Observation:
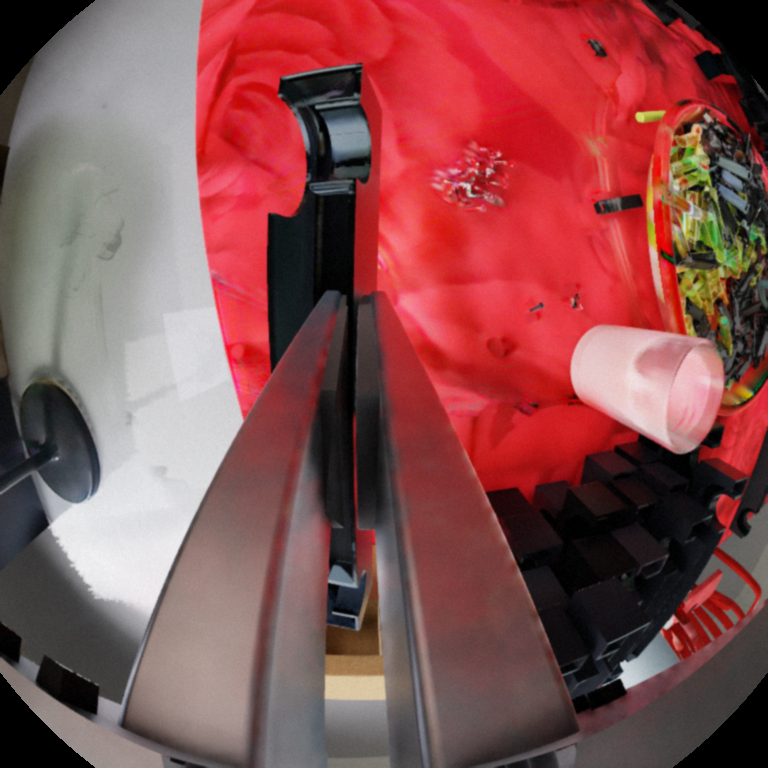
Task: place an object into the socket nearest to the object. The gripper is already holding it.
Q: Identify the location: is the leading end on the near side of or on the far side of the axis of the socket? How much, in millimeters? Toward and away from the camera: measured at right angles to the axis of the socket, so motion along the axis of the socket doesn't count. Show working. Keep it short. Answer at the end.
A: Leading end at (342, 601), socket at (350, 625)
Gap along the axis ≈ 12.0 mm
Pushed straight in, it lands at (344, 615)
Its miss has a component of 10.5 px to the far side
Scale that way ≈ 1.55 px/mm
Offset = 10.5 / 1.55 = 6.8 mm
So: far side, 6.8 mm

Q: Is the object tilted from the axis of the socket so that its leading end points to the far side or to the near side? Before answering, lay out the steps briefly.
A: If it were straight, the object would be seen about 39° from end-on
It's seen about 34° from end-on
Its rear end leans 39 - 34 = 5° to the near side, so its leading end points to the far side
So: far side

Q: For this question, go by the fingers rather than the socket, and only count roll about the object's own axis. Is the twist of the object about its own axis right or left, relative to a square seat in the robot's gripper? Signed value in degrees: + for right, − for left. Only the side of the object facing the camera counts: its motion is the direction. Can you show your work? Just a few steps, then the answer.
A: Across its leading end, its midline runs from (320, 597) to (366, 605)
Square in the fingers, that would run from (319, 601) to (366, 601)
So it's rolled about 13° left
So: -13

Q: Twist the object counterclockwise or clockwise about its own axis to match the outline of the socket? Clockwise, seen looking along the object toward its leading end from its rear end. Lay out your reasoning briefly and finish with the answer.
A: Across its leading end, its midline runs from (320, 597) to (366, 605)
Matched to the socket, that would run from (319, 600) to (366, 602)
So it's rolled about 12° clockwise
So: counterclockwise

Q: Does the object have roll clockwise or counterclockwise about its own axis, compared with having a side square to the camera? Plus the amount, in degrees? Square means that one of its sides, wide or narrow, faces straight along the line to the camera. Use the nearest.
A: clockwise, 19°
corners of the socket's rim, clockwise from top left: (323, 598), (378, 599), (381, 655), (317, 654)
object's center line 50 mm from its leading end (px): (336, 528)
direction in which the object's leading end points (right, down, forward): [-0.03, 0.95, 0.31]
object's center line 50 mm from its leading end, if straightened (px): (336, 522)
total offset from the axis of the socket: 7.1 mm
